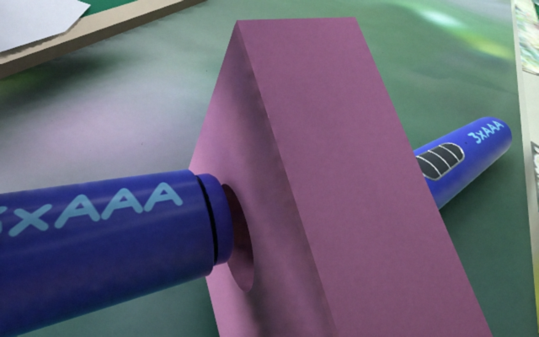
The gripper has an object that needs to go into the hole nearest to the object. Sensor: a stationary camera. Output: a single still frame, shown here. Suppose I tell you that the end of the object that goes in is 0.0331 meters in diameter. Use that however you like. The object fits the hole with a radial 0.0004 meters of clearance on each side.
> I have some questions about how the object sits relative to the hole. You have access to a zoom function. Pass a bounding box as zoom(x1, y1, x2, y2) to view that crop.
zoom(0, 7, 330, 337)
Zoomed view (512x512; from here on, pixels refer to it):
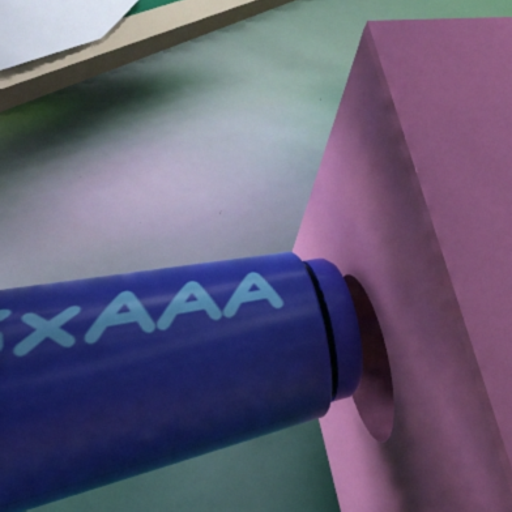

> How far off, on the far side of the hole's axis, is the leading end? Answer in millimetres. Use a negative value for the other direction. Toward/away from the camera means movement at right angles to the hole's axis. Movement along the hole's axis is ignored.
-2

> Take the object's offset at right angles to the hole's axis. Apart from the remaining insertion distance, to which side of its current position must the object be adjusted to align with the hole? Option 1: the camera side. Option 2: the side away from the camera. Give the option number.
2

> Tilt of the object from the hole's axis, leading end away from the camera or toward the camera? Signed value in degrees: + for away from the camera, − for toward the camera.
+1

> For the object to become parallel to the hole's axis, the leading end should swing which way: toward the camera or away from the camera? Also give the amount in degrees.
Toward, 1°

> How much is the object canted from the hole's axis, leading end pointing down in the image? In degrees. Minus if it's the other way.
0

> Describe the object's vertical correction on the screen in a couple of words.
Move it down

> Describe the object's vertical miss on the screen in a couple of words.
Too far up
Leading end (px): (344, 324)
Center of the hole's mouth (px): (362, 357)
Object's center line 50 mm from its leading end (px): (58, 387)
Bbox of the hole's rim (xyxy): [336, 275, 393, 441]
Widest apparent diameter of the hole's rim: 171 px
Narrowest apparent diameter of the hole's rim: 45 px
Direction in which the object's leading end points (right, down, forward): [0.91, -0.16, 0.39]
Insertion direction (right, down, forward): [0.91, -0.16, 0.38]
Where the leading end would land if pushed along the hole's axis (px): (357, 321)
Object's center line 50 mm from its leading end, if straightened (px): (59, 386)
